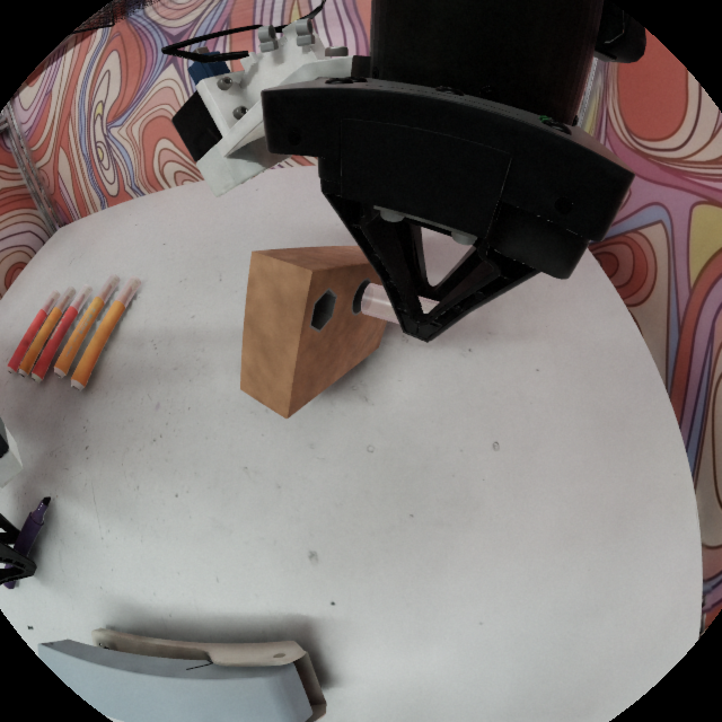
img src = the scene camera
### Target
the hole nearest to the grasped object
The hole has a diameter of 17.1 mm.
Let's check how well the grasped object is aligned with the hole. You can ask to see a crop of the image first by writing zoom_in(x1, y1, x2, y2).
zoom_in(310, 230, 430, 350)
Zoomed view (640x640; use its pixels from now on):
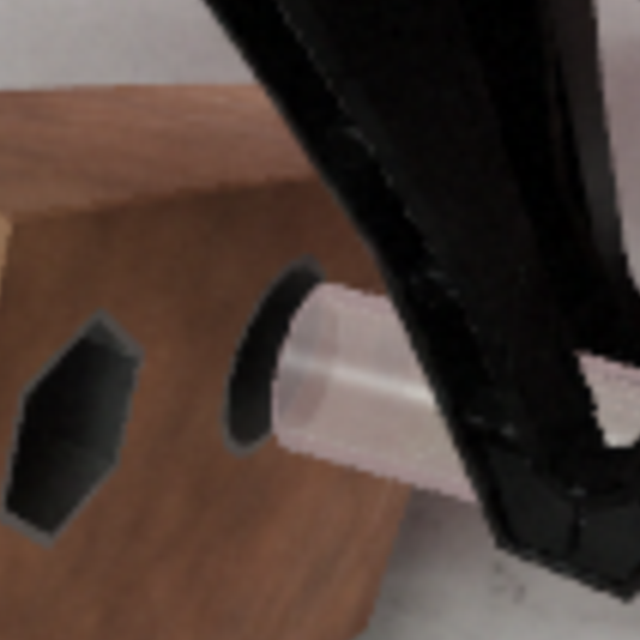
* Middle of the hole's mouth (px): [275, 357]
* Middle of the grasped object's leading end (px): [308, 366]
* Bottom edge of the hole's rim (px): [241, 445]
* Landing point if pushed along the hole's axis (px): [277, 354]
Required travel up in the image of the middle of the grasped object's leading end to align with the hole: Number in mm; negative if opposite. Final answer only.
0
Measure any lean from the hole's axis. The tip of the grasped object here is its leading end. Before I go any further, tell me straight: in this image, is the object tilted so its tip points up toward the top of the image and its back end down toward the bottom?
No
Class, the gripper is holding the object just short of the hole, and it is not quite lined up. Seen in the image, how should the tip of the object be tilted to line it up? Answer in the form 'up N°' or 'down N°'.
up 6°
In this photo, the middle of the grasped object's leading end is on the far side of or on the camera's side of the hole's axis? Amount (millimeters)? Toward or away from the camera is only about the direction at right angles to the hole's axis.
0 mm
